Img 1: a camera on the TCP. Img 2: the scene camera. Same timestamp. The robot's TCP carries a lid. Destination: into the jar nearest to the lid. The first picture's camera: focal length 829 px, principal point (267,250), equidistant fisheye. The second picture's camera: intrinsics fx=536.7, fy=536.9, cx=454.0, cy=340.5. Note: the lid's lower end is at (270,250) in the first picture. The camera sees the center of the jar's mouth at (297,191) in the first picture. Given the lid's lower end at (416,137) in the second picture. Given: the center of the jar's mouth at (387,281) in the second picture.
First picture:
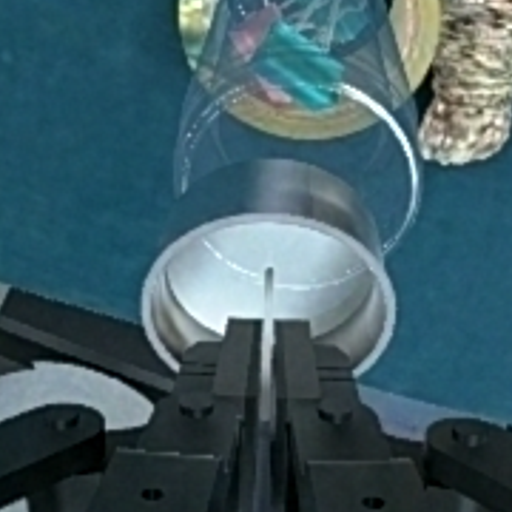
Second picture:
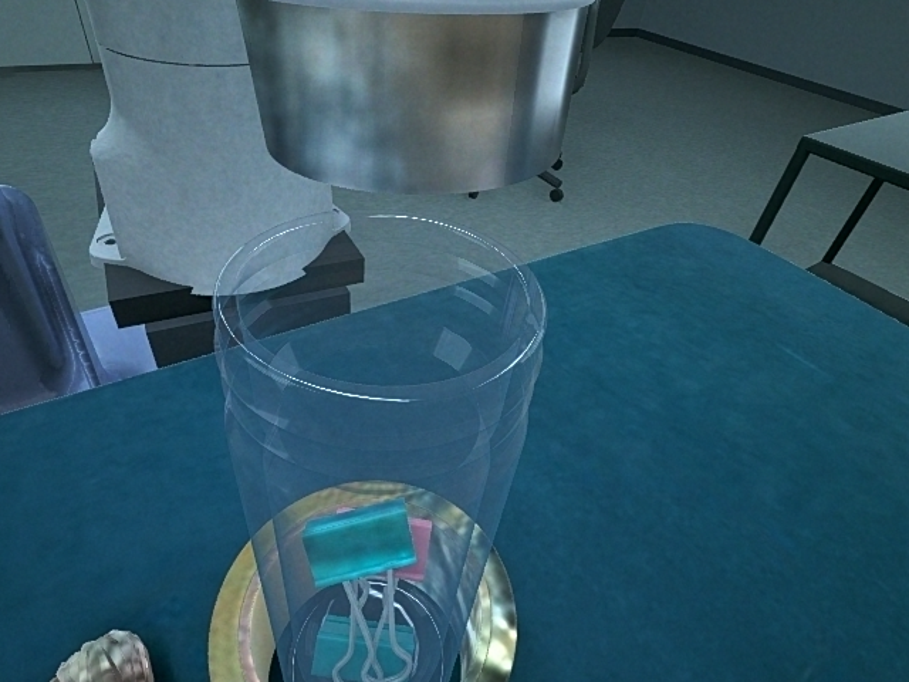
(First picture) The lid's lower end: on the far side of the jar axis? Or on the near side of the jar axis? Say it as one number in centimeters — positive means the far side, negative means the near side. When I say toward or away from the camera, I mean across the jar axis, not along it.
0.04
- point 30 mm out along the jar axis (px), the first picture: (296,260)

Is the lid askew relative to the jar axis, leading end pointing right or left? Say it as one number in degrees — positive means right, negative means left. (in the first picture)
-1.2
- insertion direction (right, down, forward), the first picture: [0.04, -0.55, 0.83]
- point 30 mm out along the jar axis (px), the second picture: (395,119)
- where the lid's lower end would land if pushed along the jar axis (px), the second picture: (406,270)

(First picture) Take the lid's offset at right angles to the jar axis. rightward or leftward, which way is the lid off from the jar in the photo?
leftward

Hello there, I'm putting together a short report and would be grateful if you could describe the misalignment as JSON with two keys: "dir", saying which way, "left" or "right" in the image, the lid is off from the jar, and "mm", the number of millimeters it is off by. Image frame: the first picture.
{"dir": "left", "mm": 5.6}
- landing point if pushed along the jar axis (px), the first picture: (274,191)

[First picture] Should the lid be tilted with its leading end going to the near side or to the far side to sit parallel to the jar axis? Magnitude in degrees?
far side, 4.9 degrees

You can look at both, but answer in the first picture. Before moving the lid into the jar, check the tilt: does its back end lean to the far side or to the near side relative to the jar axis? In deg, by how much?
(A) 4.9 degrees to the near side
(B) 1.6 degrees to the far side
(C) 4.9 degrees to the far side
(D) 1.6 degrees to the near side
C
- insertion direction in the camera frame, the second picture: [-0.12, 0.76, 0.64]
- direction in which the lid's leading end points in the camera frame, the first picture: [0.02, -0.62, 0.78]
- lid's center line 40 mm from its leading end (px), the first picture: (265,387)

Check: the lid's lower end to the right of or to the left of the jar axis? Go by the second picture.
right

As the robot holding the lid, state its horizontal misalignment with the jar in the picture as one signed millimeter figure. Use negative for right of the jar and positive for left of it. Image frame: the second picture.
-3.4 mm

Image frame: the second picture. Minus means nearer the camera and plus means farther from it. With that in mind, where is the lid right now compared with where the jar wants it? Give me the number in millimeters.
+4.5 mm

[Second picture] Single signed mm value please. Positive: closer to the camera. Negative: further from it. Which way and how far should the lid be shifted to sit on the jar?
4.5
